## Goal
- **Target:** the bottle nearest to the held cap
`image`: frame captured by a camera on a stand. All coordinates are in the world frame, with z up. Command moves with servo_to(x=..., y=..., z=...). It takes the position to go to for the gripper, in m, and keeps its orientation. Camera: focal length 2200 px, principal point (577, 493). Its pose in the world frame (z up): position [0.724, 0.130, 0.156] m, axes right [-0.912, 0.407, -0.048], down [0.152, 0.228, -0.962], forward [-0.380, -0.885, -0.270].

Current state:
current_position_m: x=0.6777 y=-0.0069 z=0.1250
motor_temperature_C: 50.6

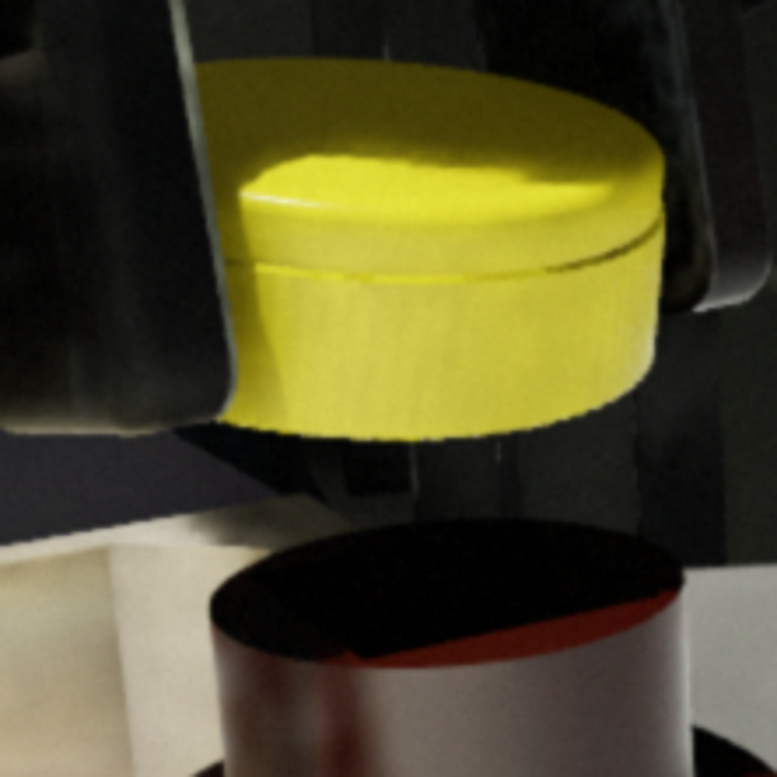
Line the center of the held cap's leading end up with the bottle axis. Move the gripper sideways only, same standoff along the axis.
servo_to(x=0.6755, y=0.0011, z=0.1250)

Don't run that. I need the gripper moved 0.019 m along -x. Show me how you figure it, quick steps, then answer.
Now at x=0.6777 y=-0.0069 z=0.1250
Move by x=-0.0190 y=0.0000 z=0.0000
x: 0.6777 - 0.0190 = 0.6587
y: -0.0069 + 0.0000 = -0.0069
z: 0.1250 + 0.0000 = 0.1250
So: servo_to(x=0.6587, y=-0.0069, z=0.1250)
